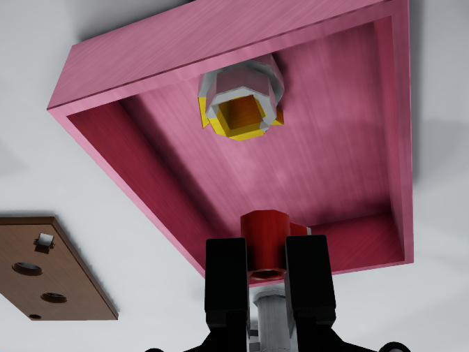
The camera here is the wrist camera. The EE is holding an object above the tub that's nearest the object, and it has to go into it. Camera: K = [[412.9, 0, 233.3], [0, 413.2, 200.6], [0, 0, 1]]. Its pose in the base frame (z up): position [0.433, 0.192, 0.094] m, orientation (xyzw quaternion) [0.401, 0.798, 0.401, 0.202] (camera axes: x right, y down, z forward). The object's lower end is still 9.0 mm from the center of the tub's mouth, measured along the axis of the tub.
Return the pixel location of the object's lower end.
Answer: (277, 222)

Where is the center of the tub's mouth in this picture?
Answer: (273, 204)

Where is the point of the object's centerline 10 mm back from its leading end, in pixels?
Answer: (279, 259)

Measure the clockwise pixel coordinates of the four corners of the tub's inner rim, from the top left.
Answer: (64, 115), (392, 13), (405, 260), (220, 289)

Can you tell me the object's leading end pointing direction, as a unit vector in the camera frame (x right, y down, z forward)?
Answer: [-0.02, -0.92, 0.39]

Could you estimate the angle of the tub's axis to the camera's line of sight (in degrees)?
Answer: 54.1°

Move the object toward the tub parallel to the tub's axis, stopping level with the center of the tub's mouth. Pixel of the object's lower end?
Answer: (275, 194)

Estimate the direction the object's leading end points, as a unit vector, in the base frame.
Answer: [-0.17, -0.16, -0.97]

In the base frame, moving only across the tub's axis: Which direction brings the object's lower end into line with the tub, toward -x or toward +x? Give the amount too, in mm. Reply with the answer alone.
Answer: +x, 3.8 mm

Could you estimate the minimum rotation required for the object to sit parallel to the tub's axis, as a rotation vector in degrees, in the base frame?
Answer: [9, -10, 0]

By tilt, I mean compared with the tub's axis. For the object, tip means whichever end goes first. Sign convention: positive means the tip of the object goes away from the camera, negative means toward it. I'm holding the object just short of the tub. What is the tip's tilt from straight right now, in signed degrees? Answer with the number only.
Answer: -13.7

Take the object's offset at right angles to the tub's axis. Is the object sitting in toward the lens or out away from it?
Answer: in
